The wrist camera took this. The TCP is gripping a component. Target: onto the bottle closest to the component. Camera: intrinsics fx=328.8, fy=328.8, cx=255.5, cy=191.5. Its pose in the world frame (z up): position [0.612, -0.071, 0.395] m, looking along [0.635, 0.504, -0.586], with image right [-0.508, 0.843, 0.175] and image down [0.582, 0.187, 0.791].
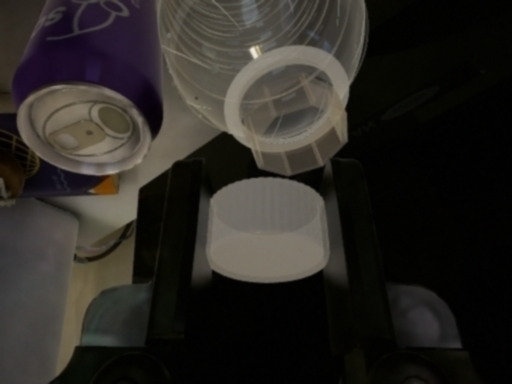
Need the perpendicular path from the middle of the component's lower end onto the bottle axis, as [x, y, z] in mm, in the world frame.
[-17.3, 0.3, 0.0]
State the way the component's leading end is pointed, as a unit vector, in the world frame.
[-0.12, 0.14, -0.98]
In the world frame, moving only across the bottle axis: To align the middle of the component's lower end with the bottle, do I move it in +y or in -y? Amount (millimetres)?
+y, 0.3 mm
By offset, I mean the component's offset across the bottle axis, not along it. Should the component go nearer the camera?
Yes
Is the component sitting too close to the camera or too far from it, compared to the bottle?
Too far
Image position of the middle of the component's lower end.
(266, 211)
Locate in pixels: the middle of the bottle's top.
(300, 142)
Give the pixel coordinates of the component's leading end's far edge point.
(276, 237)
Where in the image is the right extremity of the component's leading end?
(325, 204)
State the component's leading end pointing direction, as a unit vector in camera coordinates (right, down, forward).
[0.01, -0.82, 0.57]
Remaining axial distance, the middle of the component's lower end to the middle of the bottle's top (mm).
7.9 mm
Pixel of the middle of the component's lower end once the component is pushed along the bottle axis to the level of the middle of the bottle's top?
(260, 186)
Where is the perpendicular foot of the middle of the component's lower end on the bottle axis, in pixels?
(309, 168)
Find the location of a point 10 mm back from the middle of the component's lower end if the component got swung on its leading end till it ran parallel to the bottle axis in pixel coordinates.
(274, 247)
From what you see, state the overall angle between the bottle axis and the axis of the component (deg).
11°
